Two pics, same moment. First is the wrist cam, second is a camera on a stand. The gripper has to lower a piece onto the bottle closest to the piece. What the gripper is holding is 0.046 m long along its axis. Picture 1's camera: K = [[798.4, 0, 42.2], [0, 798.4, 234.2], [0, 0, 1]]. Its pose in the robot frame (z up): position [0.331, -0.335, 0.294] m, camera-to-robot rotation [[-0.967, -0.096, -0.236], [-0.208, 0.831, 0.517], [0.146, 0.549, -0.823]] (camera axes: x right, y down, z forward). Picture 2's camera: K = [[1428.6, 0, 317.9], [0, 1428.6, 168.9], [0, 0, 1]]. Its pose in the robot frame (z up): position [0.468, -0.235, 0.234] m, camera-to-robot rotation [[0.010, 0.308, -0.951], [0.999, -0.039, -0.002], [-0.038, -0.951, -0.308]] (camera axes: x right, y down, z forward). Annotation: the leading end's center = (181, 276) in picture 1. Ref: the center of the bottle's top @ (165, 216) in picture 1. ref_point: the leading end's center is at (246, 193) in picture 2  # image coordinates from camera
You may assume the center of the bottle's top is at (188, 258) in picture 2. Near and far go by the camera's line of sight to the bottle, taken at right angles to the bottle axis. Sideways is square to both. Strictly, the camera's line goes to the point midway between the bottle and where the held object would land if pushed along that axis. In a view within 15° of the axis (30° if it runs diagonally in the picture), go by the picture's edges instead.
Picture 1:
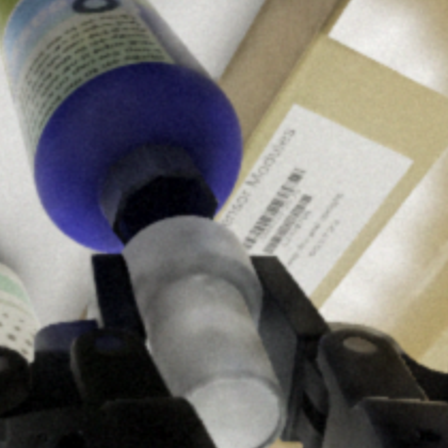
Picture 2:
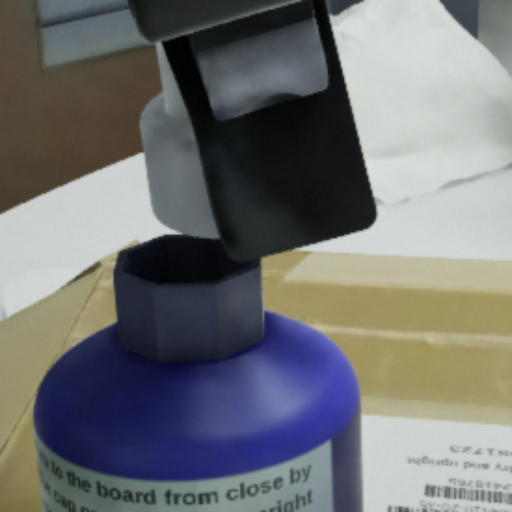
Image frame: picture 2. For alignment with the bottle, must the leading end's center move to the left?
yes

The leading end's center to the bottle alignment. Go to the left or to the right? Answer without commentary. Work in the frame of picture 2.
left

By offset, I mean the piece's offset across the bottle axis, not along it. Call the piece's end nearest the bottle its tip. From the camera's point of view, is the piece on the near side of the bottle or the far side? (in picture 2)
The far side.

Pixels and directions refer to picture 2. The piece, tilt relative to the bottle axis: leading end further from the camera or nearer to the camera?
further

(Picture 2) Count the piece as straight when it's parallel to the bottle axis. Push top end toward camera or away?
away

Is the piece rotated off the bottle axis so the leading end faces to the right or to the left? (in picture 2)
right

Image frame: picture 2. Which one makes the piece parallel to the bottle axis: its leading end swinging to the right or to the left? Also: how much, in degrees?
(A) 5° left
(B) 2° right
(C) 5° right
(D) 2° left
A
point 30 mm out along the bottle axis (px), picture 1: (210, 303)
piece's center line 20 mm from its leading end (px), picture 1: (199, 329)
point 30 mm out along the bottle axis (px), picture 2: (174, 65)
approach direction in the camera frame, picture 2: [0.04, 0.95, 0.31]
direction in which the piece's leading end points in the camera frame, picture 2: [0.11, 0.89, 0.44]
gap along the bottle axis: 9 mm
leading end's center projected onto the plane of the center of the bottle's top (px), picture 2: (249, 247)
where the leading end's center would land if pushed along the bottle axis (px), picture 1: (169, 252)

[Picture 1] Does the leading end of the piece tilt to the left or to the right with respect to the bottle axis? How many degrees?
4° right

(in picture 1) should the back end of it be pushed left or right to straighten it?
right
